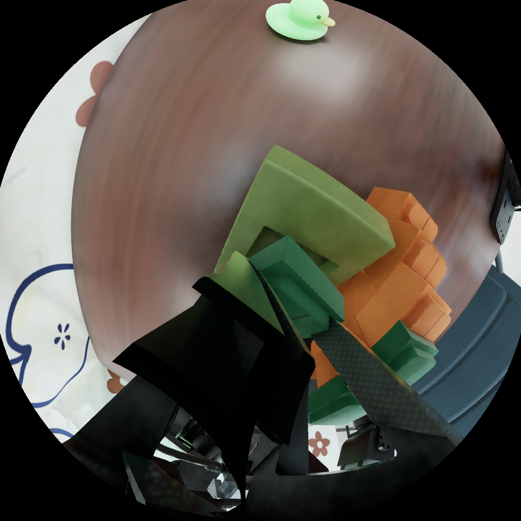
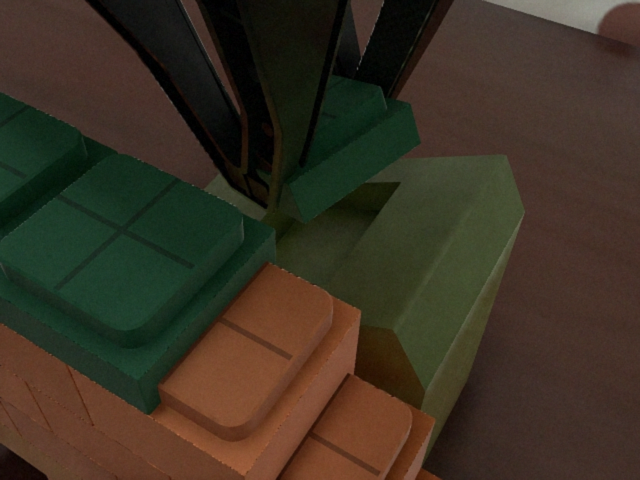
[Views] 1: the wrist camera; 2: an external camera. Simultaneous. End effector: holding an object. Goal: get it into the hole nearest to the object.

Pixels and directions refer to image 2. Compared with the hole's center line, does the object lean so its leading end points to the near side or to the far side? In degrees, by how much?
far side, 2 deg
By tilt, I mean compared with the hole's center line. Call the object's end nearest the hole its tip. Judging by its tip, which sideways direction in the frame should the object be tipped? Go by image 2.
Right
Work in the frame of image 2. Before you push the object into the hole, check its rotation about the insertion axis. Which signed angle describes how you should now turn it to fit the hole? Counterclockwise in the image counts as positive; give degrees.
+20°
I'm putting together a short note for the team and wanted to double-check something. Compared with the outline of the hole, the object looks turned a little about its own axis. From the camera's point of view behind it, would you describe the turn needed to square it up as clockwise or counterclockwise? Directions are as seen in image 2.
Counterclockwise
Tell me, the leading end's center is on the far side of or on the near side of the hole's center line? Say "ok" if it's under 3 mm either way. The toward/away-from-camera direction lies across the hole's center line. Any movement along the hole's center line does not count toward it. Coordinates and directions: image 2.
near side
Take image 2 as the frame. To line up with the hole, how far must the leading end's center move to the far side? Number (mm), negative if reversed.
5.4
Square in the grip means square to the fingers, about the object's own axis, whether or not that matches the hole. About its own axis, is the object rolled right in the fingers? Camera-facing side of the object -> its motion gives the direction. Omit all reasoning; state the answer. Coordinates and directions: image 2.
no
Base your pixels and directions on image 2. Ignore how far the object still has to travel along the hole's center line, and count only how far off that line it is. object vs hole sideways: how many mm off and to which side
9.5 mm, right
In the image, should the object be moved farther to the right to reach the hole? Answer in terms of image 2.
No
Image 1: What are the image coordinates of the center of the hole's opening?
[283, 268]
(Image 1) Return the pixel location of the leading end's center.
[281, 286]
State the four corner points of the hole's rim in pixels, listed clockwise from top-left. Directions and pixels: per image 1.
[264, 225], [340, 266], [295, 296], [236, 270]
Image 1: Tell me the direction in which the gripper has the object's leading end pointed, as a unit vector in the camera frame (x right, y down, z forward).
[0.25, -0.69, 0.68]
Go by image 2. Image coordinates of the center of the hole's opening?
[307, 228]
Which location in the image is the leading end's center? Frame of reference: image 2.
[321, 163]
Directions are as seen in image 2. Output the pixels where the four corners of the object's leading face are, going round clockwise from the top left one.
[228, 183], [334, 115], [421, 143], [304, 224]
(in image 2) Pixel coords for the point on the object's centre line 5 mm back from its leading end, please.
[313, 144]
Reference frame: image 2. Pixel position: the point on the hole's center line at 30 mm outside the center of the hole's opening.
[248, 120]
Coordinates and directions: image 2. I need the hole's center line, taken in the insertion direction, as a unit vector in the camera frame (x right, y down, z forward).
[0.41, 0.75, 0.52]
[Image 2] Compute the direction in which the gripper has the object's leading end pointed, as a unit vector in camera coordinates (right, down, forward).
[0.31, 0.78, 0.55]
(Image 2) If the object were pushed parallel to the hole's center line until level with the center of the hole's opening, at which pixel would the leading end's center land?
[349, 219]
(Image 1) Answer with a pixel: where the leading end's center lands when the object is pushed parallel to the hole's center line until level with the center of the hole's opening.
[288, 252]
